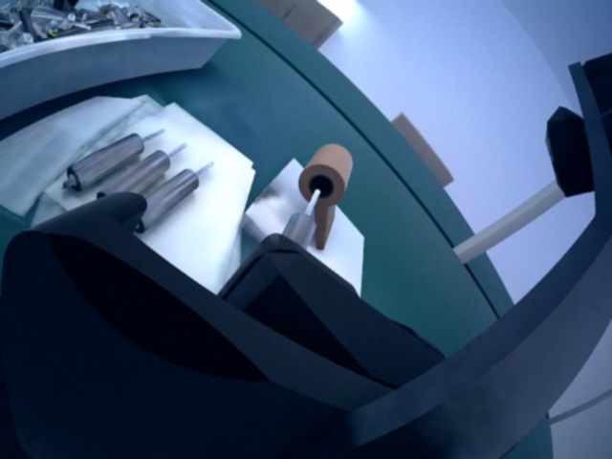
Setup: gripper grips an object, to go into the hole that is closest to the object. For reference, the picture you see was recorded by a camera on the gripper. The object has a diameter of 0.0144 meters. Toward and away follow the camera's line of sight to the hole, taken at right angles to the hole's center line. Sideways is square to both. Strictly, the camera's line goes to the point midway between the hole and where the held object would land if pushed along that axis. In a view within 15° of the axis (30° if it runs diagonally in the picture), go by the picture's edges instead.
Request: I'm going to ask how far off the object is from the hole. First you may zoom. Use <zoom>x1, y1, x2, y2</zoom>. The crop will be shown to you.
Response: <zoom>270, 110, 400, 240</zoom>
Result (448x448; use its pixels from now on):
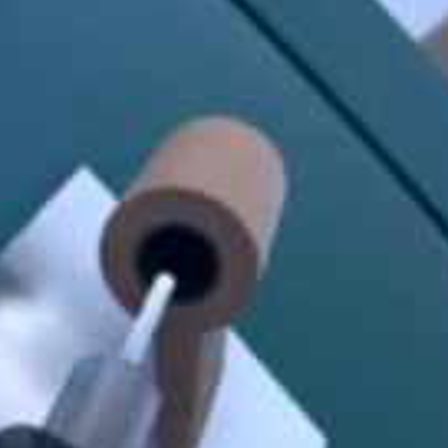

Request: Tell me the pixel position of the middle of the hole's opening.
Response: [177, 264]

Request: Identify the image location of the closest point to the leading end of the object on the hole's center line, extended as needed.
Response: [152, 315]

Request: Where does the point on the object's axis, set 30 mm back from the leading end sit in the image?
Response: [108, 403]

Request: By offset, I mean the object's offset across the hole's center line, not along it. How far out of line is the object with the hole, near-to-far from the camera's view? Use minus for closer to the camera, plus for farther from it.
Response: -7.9 mm

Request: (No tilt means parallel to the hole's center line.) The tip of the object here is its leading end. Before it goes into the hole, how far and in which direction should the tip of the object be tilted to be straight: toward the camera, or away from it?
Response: 14.4° away from the camera

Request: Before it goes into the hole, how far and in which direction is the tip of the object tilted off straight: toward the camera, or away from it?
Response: 14.4° toward the camera

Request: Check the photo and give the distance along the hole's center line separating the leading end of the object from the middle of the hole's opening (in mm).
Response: 21.5 mm

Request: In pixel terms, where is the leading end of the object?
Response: [166, 279]

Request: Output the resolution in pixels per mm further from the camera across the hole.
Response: 4.5

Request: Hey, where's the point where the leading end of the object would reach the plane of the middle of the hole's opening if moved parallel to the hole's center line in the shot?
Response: [190, 230]

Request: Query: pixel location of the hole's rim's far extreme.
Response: [161, 295]
